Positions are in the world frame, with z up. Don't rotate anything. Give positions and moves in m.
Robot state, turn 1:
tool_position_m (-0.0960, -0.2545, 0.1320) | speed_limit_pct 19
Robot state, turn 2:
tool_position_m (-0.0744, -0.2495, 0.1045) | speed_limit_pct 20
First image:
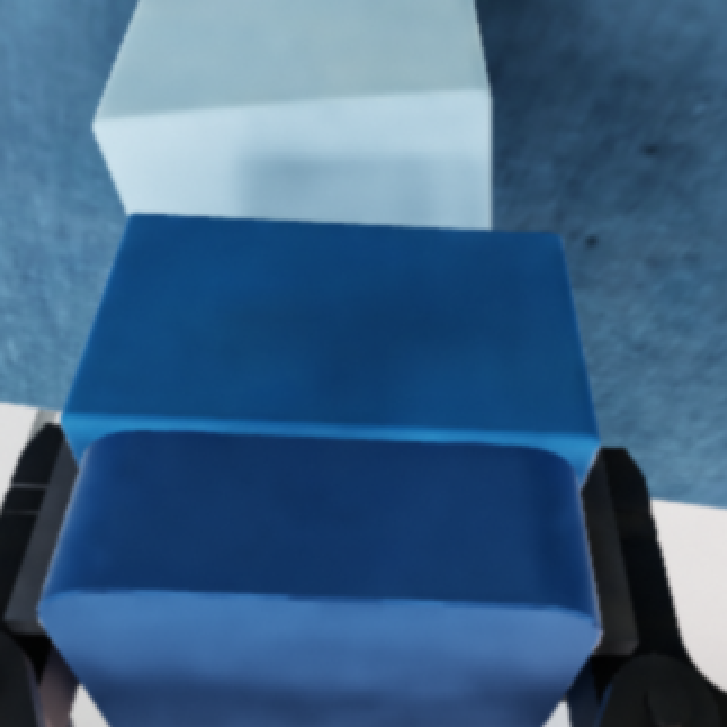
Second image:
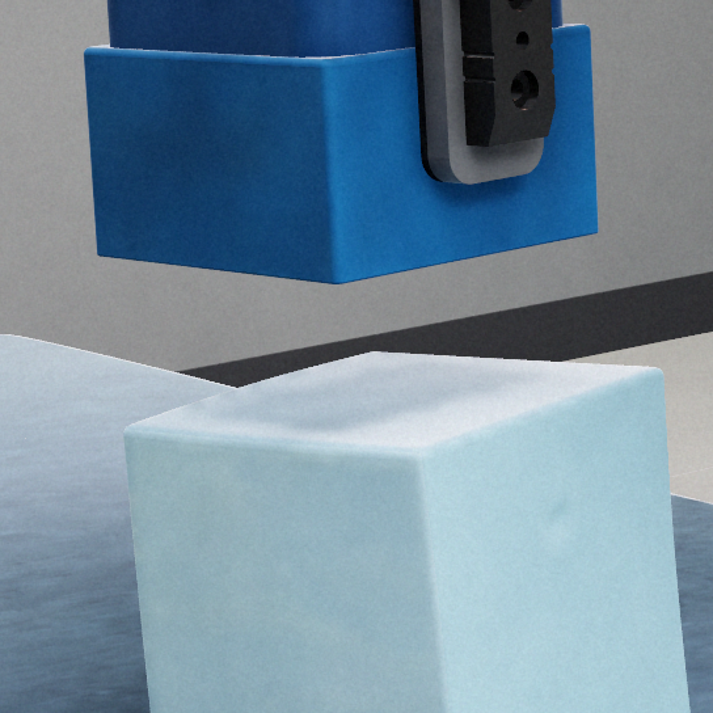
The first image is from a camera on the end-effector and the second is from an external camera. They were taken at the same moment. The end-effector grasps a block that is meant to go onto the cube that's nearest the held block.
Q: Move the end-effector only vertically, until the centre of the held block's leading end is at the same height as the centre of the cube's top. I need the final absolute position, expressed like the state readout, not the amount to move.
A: (-0.0744, -0.2495, 0.0784)

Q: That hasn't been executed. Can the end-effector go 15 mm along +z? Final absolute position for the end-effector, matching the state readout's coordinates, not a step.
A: (-0.0744, -0.2495, 0.1195)

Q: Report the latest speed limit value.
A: 20%
